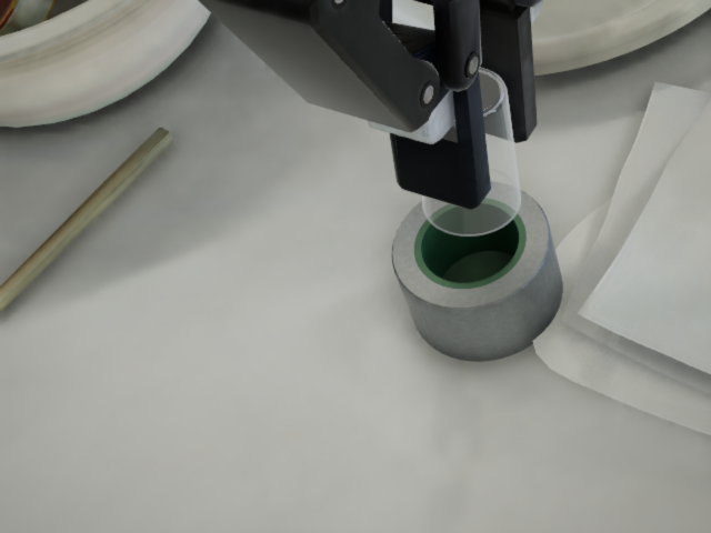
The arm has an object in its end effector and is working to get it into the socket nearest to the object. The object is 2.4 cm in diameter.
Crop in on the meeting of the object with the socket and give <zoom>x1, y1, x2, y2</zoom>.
<zoom>380, 130, 600, 350</zoom>
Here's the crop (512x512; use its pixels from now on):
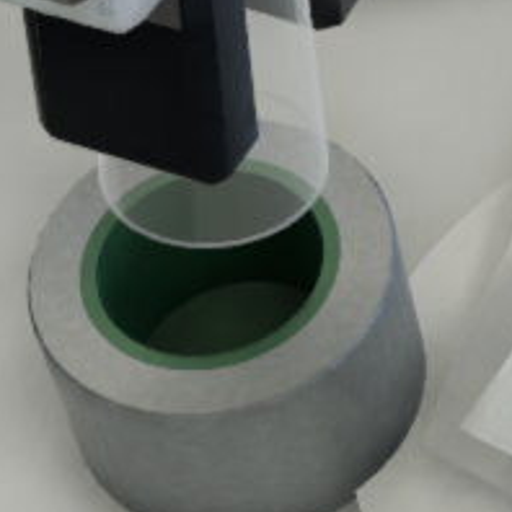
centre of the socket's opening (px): (209, 262)
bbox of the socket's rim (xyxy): [95, 171, 323, 355]
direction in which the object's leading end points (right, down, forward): [0.12, 0.70, 0.70]
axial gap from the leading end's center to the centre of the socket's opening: 22 mm
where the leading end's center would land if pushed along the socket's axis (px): (250, 290)
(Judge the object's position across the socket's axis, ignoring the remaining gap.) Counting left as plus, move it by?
3 mm
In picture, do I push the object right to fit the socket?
No
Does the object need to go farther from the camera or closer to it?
Farther from the camera, by 5 mm.
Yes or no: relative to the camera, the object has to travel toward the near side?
No
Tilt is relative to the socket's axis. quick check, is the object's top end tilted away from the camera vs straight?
yes
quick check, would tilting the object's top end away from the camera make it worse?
yes
